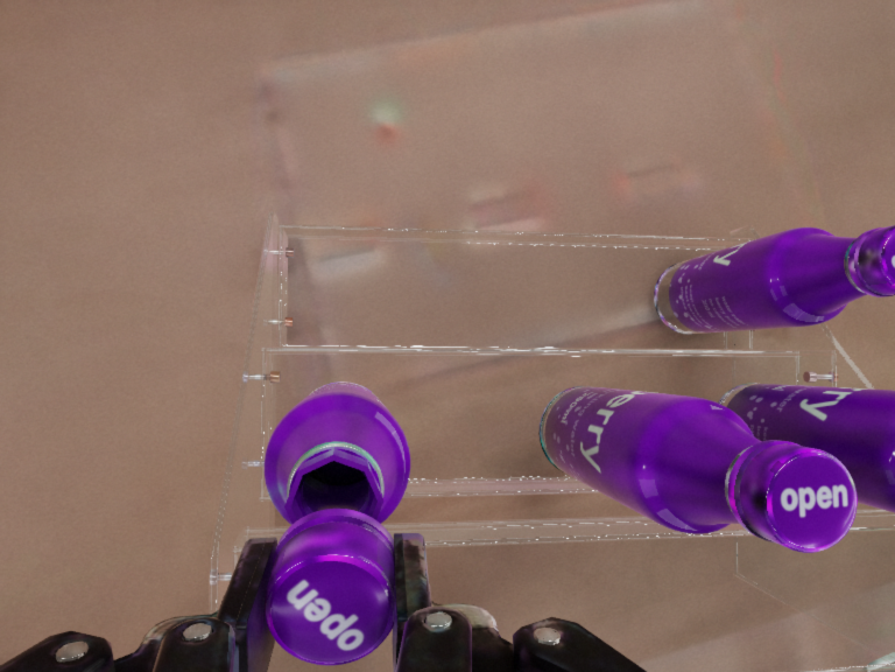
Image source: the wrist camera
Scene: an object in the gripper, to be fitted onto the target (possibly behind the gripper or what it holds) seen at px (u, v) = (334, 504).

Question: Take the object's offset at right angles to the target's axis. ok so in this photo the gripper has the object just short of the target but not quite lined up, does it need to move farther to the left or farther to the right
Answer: farther to the left
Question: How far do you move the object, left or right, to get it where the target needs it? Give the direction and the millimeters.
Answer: 0.7 mm left
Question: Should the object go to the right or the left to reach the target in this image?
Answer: The left
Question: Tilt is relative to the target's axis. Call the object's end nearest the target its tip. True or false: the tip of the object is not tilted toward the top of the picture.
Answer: False
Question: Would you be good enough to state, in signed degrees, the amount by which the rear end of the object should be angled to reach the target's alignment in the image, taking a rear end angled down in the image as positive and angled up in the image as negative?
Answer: -17°
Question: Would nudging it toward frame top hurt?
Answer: No
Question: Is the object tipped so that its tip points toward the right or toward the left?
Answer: Its tip points toward the right.
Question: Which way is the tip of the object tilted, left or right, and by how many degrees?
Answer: Right, 3 degrees
